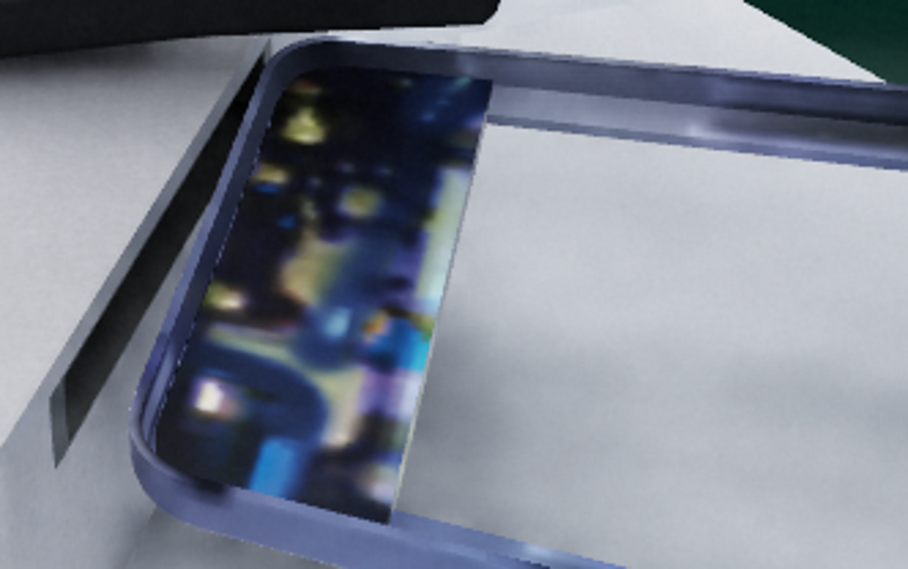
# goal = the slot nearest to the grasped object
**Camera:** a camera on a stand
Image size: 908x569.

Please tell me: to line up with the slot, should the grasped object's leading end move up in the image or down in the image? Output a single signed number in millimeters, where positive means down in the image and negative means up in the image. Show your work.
Leading end at (203, 238), slot at (179, 220)
Gap along the axis ≈ 3.0 mm
Pushed straight in, it lands at (178, 234)
Its miss has a component of 14.1 px down in the image
Scale that way ≈ 8.21 px/mm
Offset = 14.1 / 8.21 = 1.7 mm
Answer: -1.7
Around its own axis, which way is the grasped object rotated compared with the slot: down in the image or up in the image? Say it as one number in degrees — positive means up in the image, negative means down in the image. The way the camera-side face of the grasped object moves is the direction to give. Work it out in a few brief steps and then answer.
Across its leading end, its midline runs from (201, 217) to (205, 259)
Matched to the slot, that would run from (202, 214) to (204, 262)
So it's rolled about 11° down in the image
Answer: -11
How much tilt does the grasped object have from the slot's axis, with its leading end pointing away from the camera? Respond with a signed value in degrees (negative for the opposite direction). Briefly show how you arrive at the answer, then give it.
If it were straight, the grasped object would be seen about 76° from end-on
It's seen about 77° from end-on
Its tail end leans 77 - 76 = 1° farther from the camera, so its leading end points closer to the camera
Answer: -1
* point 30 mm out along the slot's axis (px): (461, 267)
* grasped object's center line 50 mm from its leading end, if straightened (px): (719, 329)
